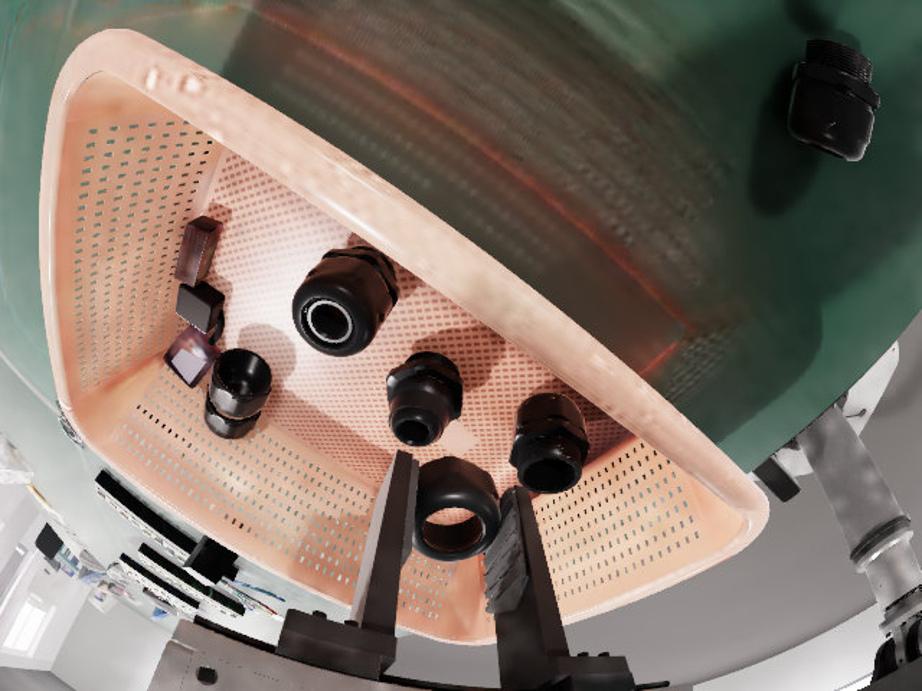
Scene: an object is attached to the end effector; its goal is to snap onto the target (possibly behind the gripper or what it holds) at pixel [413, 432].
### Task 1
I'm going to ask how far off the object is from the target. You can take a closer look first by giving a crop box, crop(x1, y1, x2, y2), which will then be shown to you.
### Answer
crop(340, 330, 580, 570)
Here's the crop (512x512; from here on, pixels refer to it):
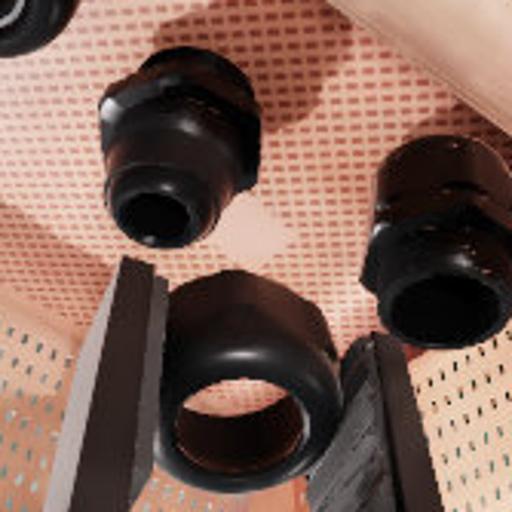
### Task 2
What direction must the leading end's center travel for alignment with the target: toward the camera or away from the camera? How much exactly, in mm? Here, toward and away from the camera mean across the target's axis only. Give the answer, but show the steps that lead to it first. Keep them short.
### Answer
Leading end at (229, 351), target at (156, 220)
Gap along the axis ≈ 28.1 mm
Pushed straight on, it lands at (248, 250)
Its miss has a component of 8.2 px away from the camera
Scale that way ≈ 2.96 px/mm
Offset = 8.2 / 2.96 = 2.8 mm
Answer: 2.8 mm toward
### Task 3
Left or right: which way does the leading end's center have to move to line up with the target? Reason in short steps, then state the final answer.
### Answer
Leading end at (229, 351), target at (156, 220)
Gap along the axis ≈ 28.1 mm
Pushed straight on, it lands at (248, 250)
Its miss has a component of 96.5 px right
Scale that way ≈ 4.48 px/mm
Offset = 96.5 / 4.48 = 21.5 mm
Answer: Left
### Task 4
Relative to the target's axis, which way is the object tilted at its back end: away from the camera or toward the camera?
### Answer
Toward
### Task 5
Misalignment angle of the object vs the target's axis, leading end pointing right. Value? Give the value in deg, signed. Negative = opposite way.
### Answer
-8
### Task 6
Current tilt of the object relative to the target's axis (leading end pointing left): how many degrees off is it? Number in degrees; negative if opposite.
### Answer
8
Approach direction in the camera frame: [0.13, -0.55, 0.83]
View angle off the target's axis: 48°
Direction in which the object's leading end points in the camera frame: [-0.10, -0.23, 0.97]
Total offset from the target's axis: 21.7 mm
